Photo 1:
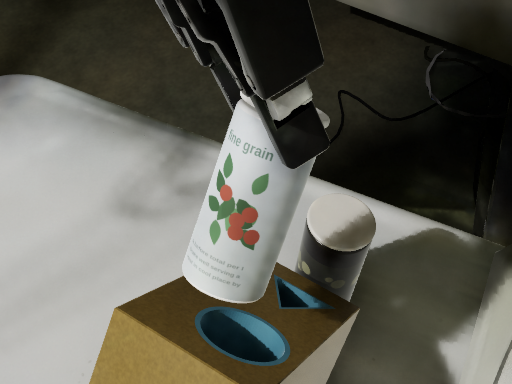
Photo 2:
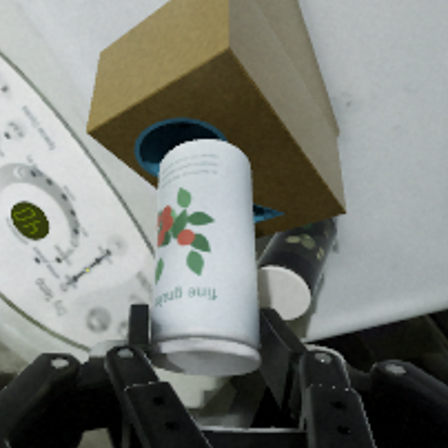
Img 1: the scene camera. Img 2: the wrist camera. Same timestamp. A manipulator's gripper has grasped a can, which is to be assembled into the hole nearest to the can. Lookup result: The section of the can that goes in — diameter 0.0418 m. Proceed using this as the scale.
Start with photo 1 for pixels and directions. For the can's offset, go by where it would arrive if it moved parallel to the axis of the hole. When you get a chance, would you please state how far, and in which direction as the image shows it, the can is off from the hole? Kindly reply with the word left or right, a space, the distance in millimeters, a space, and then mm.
left 18.6 mm
